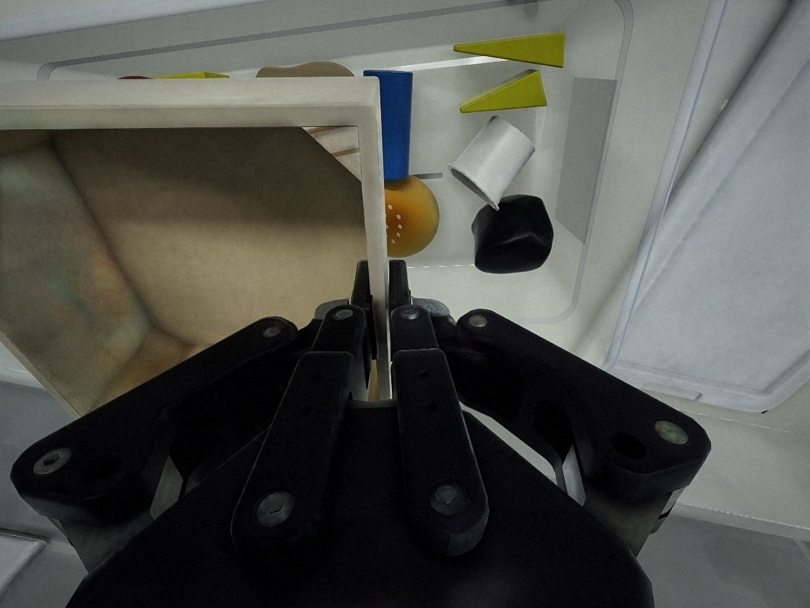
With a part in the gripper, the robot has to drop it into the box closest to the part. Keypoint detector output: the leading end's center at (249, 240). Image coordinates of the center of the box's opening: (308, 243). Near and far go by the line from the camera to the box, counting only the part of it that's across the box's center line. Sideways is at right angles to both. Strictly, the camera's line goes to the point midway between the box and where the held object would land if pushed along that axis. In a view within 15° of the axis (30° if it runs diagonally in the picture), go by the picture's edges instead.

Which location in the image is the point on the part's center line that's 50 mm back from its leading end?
(208, 305)
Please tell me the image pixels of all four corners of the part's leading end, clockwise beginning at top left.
(13, 79), (380, 76), (390, 337), (166, 344)
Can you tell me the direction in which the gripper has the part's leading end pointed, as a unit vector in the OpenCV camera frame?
[-0.04, -0.61, 0.79]
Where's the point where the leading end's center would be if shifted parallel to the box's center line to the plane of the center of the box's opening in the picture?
(261, 229)
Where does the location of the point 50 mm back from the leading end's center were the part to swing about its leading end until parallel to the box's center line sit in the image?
(186, 297)
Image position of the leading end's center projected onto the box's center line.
(299, 255)
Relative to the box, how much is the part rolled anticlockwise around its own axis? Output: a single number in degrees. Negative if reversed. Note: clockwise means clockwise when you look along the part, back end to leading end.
-5
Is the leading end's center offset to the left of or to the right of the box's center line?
left
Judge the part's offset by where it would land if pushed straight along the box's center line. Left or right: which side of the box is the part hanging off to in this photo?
left
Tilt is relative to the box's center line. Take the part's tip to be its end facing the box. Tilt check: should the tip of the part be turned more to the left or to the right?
right
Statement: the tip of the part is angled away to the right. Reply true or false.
false
